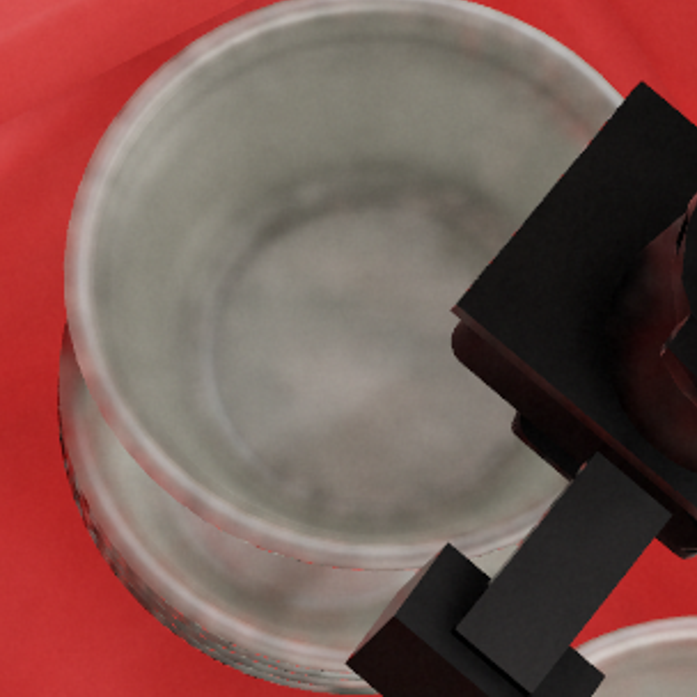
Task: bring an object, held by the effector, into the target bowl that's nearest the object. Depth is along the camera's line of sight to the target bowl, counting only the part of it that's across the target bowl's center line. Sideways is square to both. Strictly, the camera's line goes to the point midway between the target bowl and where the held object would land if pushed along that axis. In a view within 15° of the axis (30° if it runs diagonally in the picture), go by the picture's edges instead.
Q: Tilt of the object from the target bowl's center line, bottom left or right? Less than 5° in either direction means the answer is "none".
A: Right

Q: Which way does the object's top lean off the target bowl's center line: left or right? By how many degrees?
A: 8° left

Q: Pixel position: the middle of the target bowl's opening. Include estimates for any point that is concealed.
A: [348, 391]

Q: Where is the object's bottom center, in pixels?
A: [372, 354]

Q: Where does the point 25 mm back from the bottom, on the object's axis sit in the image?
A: [375, 316]

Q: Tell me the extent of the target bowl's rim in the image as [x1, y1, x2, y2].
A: [82, 144, 608, 649]

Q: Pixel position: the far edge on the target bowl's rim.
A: [459, 175]

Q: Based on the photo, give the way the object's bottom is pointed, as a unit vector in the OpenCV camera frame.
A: [0.00, 0.39, 0.92]

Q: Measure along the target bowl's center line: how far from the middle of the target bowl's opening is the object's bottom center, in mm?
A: 28 mm

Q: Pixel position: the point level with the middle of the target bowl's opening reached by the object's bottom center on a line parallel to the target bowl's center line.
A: [353, 392]
